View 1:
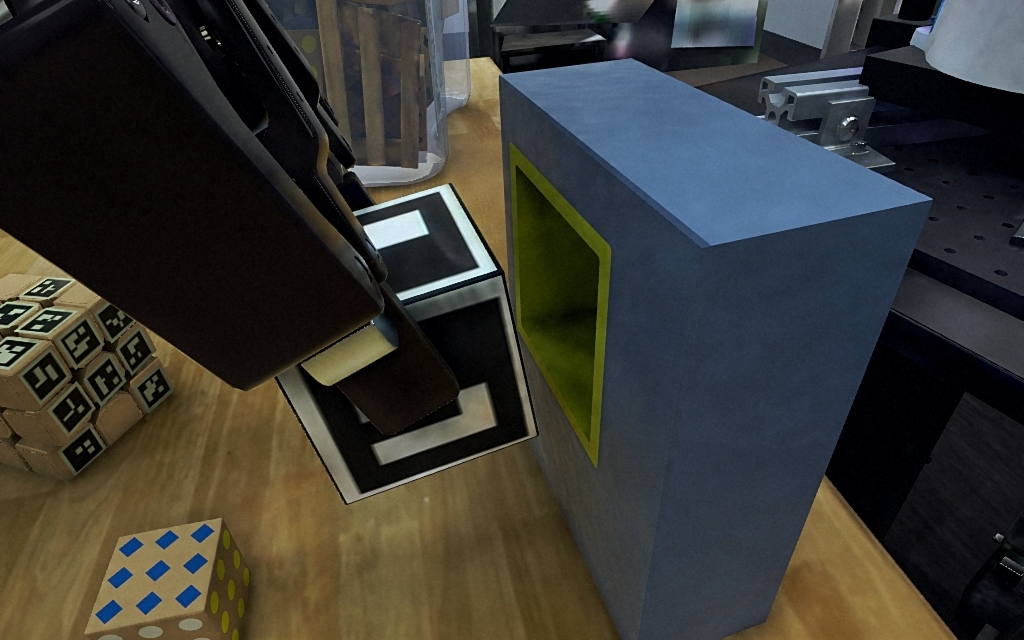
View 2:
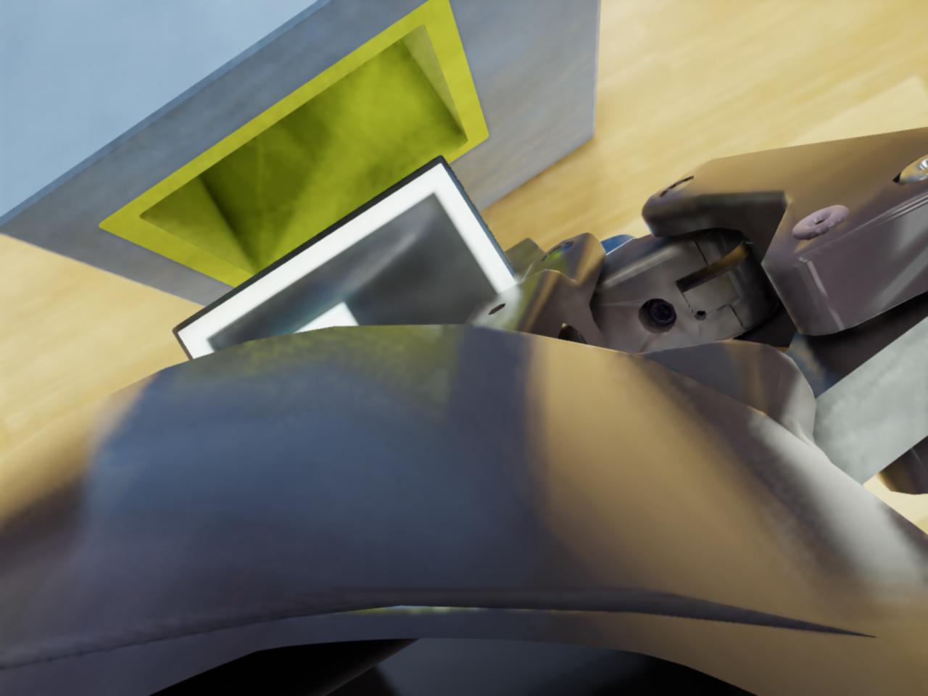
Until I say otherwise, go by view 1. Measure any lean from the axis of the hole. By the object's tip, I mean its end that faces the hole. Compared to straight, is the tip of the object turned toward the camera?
Yes

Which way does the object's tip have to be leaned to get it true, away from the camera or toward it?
Away

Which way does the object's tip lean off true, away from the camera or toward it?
Toward

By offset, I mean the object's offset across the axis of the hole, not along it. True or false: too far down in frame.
False

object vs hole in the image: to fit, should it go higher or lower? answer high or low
low

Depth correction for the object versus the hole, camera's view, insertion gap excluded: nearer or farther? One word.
nearer

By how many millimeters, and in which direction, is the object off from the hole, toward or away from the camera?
7.9 mm away from the camera

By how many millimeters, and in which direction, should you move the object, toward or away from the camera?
7.9 mm toward the camera

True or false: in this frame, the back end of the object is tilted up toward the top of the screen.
False

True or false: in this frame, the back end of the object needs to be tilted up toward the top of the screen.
True

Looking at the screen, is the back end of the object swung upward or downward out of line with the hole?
downward
